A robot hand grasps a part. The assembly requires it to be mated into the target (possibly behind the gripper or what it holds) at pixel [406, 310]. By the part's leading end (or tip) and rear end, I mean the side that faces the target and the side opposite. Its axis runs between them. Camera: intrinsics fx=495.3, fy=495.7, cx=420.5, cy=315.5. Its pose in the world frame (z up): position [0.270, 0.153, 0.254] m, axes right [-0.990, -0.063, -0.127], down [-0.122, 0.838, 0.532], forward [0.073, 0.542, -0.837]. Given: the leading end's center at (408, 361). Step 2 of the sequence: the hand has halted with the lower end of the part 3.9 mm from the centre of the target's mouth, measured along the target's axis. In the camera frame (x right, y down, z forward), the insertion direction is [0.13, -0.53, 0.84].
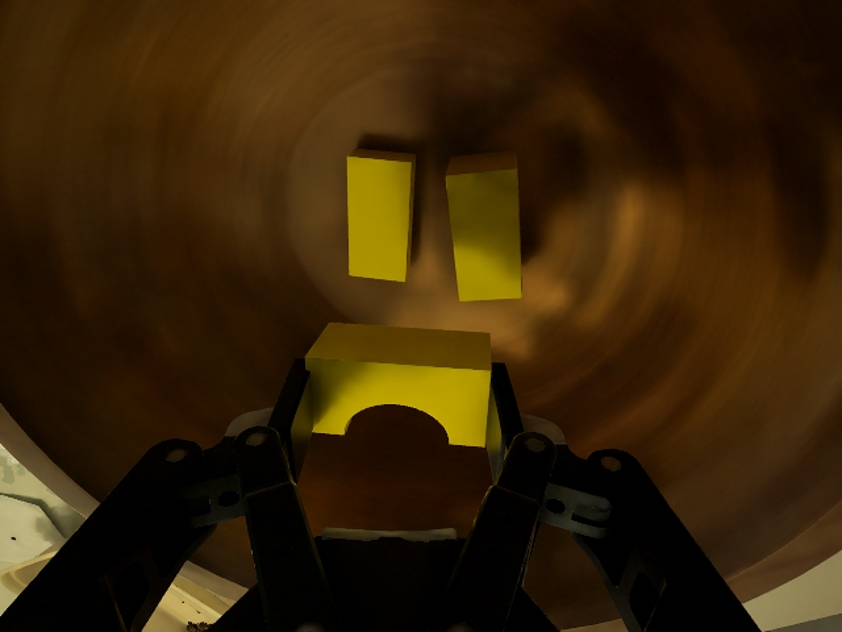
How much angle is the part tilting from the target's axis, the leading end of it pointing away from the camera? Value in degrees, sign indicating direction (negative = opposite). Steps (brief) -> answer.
If it were straight, the part would be seen about 39° from end-on
It's seen about 29° from end-on
Its rear end leans 39 - 29 = 10° nearer to the camera, so its leading end points further from the camera
Final answer: +10

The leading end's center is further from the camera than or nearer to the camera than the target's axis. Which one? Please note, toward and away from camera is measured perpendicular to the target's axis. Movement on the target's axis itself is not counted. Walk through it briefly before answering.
Leading end at (408, 361), target at (406, 310)
Gap along the axis ≈ 3.9 mm
Pushed straight in, it lands at (409, 355)
Its miss has a component of 43.1 px further from the camera
Scale that way ≈ 2.16 px/mm
Offset = 43.1 / 2.16 = 20.0 mm
Final answer: Further

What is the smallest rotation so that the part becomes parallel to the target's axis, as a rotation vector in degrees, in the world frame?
[-10, 0, 0]

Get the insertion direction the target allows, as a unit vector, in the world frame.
[0.00, 0.00, -1.00]

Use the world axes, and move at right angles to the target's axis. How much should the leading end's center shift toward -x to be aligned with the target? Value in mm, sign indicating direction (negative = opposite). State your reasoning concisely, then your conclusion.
Move to the right ≈ -5.4 mm, along [-0.99, 0.16, 0.00]
Move further from the camera ≈ -20.0 mm, along [0.16, 0.99, 0.00]
x: -5.4 × -0.99 + -20.0 × 0.16 = 2.1 mm
Final answer: -2.1

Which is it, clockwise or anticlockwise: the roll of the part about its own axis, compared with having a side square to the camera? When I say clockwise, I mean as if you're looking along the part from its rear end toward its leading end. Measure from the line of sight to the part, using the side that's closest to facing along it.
Anticlockwise

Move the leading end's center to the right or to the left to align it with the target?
Left

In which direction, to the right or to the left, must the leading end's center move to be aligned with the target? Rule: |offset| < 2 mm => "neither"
Left

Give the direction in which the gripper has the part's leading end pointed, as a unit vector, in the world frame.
[0.00, 0.17, -0.99]
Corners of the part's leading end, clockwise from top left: (329, 321), (490, 332), (484, 400), (333, 389)
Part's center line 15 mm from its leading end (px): (402, 381)
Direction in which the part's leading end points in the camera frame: [0.11, -0.38, 0.92]
